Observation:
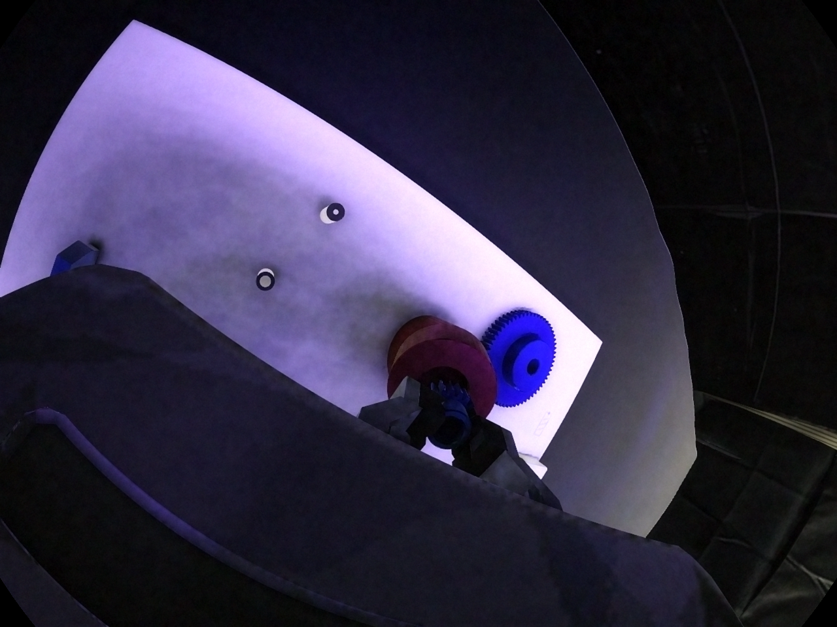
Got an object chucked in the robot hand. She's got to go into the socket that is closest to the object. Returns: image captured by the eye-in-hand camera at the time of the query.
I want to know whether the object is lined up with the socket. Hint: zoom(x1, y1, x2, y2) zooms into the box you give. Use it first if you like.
zoom(370, 320, 500, 450)
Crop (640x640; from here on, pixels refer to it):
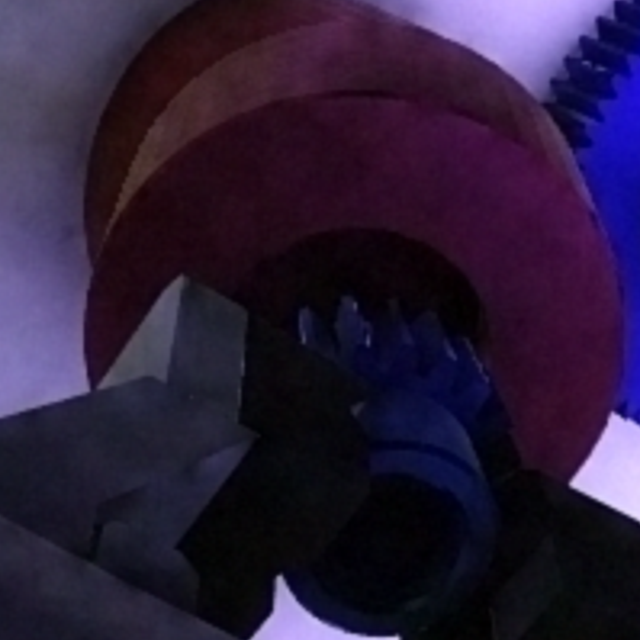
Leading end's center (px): [358, 426]
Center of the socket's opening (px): [355, 354]
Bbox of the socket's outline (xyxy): [219, 228, 492, 472]
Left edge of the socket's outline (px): [218, 356]
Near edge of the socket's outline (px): [353, 227]
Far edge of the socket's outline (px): [357, 472]
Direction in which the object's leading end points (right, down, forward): [-0.04, -0.14, 0.99]
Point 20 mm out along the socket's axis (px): [357, 466]
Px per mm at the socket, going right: 11.5
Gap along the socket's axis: 13.1 mm
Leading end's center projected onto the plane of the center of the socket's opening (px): [357, 355]

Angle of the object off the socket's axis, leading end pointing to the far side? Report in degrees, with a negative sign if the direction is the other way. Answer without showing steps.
4

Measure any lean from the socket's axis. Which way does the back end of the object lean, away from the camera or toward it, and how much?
Toward the camera, 4 degrees.
